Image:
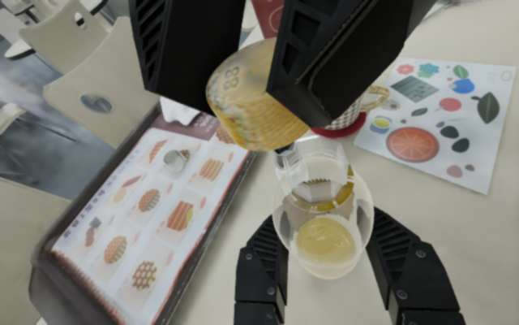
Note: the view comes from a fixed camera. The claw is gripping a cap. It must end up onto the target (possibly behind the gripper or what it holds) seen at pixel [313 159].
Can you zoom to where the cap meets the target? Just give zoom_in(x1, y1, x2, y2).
zoom_in(190, 30, 390, 230)
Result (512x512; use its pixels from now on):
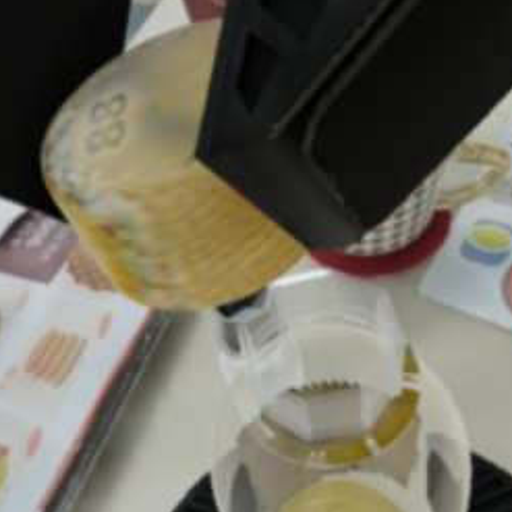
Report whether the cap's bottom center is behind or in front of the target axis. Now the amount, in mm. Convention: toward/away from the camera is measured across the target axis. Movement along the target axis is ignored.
Behind, 6 mm
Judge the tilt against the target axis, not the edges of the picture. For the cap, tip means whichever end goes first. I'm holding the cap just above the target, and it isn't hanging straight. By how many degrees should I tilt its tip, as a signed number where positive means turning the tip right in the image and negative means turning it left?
-4.3°
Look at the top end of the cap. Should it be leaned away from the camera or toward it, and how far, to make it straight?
Toward the camera, 2.5 degrees
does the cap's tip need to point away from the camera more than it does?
yes
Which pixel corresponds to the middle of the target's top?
[315, 331]
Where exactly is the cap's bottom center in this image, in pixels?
[210, 214]
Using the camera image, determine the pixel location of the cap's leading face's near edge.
[223, 307]
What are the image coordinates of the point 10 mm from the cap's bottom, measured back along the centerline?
[183, 150]
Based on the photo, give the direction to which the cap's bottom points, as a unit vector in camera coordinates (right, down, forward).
[0.35, 0.54, 0.77]
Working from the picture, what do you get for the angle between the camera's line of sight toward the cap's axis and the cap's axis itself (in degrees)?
49.8°
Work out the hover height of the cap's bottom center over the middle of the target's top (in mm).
24 mm
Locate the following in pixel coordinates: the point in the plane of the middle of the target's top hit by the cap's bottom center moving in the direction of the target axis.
[242, 317]
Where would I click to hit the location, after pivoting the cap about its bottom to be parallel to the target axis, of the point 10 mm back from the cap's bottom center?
[189, 150]
